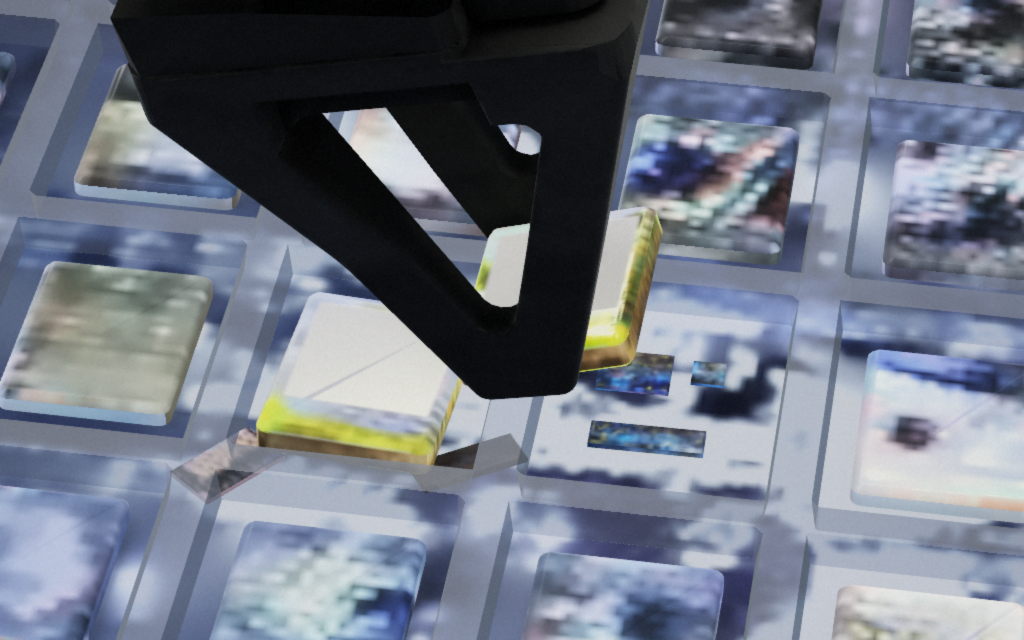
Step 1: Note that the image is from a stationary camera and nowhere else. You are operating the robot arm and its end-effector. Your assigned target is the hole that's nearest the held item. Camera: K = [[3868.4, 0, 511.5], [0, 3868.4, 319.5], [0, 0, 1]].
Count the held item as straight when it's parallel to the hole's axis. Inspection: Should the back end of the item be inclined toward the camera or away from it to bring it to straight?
The back end should be inclined 3° toward the camera.
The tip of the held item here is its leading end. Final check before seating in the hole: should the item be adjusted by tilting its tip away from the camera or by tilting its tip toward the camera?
It should be adjusted by tilting its tip 3° away from the camera.
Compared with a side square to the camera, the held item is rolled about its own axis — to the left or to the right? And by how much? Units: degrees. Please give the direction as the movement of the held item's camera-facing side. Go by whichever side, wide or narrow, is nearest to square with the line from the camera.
Left, 21 degrees
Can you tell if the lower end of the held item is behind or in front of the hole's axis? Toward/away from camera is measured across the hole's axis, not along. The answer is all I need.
Behind
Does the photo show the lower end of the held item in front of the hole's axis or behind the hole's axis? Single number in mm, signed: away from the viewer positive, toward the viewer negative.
+2.8
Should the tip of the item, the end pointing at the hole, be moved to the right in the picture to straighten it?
No
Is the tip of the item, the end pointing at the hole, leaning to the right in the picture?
Yes
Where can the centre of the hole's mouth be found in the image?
(661, 382)
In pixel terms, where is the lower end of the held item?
(565, 309)
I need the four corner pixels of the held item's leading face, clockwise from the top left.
(499, 253), (665, 229), (635, 367), (461, 391)
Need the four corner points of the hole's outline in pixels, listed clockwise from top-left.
(561, 271), (800, 295), (768, 501), (514, 474)
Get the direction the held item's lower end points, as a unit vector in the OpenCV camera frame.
[0.30, 0.77, 0.57]
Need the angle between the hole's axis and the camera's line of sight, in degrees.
49 degrees
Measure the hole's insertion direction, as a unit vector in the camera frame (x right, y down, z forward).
[0.00, 0.77, 0.64]
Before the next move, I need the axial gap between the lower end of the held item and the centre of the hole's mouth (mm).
11.3 mm
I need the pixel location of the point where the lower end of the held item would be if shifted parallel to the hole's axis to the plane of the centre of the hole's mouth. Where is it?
(564, 367)
